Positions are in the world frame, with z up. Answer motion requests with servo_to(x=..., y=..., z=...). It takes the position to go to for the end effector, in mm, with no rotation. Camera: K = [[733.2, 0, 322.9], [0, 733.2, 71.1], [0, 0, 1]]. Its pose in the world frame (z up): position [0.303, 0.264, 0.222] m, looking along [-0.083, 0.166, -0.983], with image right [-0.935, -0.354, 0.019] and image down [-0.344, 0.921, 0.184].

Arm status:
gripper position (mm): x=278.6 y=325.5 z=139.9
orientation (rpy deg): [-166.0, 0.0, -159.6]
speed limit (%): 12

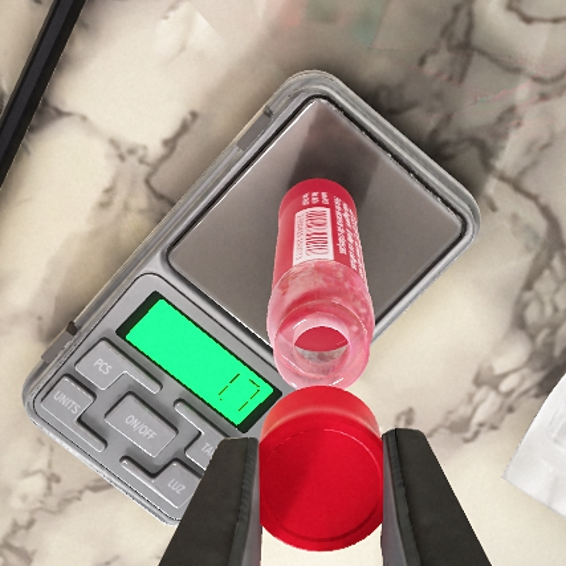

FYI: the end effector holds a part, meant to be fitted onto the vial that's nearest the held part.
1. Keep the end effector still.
servo_to(x=278.6, y=325.5, z=139.9)
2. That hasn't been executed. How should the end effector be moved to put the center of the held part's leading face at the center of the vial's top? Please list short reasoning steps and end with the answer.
Now at x=278.6 y=325.5 z=139.9
Move by x=-0.5 y=0.0 z=-20.7
x: 278.6 - 0.5 = 278.1
y: 325.5 + 0.0 = 325.5
z: 139.9 - 20.7 = 119.2
Answer: servo_to(x=278.1, y=325.5, z=119.2)
